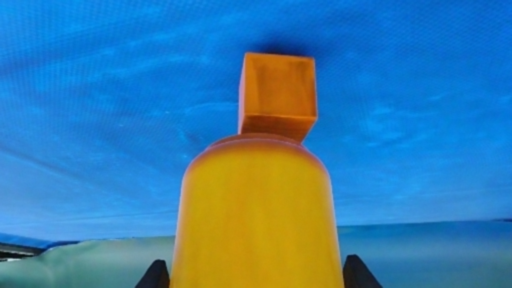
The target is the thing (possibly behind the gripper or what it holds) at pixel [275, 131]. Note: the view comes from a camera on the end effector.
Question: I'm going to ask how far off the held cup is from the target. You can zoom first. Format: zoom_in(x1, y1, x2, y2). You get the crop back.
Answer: zoom_in(150, 18, 420, 288)
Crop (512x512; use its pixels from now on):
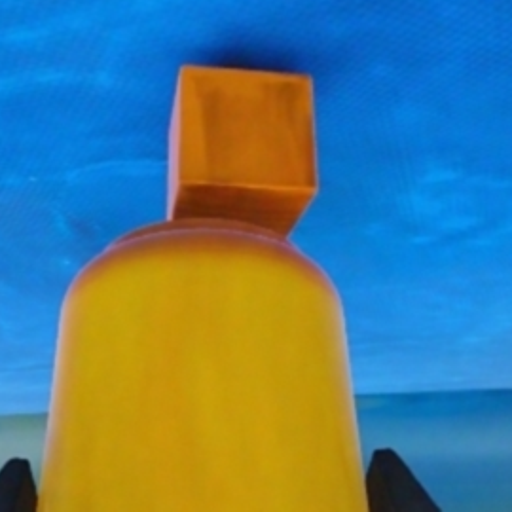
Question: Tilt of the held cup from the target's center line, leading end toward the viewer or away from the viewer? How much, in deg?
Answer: Away, 9 degrees
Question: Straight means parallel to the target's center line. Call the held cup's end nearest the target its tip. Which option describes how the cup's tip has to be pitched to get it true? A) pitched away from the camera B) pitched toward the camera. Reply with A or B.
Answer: B
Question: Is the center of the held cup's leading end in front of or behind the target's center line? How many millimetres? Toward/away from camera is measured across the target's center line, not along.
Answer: In front, 3 mm
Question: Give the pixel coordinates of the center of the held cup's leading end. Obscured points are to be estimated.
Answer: (202, 271)
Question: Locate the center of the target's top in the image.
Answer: (237, 215)
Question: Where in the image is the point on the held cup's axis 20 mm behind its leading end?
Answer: (202, 375)
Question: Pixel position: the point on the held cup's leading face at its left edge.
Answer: (98, 273)
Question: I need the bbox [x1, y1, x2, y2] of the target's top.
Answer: [165, 183, 320, 241]
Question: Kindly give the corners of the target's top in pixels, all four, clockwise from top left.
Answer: (177, 183), (320, 191), (288, 241), (165, 235)
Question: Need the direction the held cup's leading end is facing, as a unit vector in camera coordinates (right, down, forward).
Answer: [0.00, -0.86, 0.51]
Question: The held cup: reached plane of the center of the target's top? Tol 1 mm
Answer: No
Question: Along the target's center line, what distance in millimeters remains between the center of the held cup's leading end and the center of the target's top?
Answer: 12 mm
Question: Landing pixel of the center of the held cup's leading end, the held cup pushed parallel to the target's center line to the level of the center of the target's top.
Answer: (202, 209)
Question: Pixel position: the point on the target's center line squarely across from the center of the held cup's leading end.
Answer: (238, 276)
